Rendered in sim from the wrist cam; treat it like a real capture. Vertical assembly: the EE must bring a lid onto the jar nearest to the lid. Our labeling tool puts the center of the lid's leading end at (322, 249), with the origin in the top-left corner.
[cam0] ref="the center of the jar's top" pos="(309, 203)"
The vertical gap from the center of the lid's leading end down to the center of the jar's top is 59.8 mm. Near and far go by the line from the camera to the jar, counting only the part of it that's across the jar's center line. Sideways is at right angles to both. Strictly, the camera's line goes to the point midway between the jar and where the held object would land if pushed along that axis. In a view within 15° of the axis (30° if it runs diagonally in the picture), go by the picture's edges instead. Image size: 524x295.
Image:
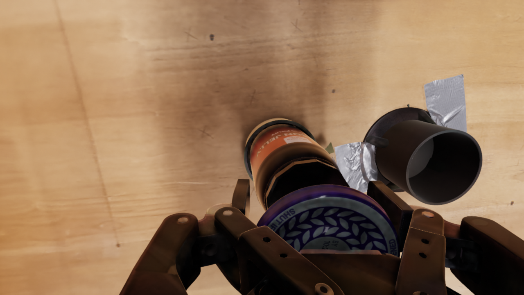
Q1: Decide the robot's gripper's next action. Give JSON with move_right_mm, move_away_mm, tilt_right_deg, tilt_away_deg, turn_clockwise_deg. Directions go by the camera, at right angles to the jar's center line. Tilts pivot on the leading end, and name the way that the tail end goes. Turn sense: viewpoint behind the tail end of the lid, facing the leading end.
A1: {"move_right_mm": 6.5, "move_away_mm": 9.9, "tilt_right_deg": 6, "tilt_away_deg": 0, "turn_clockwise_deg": 0}
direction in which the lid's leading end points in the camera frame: [0.00, -0.28, 0.96]
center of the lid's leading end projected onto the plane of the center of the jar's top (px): (295, 196)
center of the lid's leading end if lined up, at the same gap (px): (342, 258)
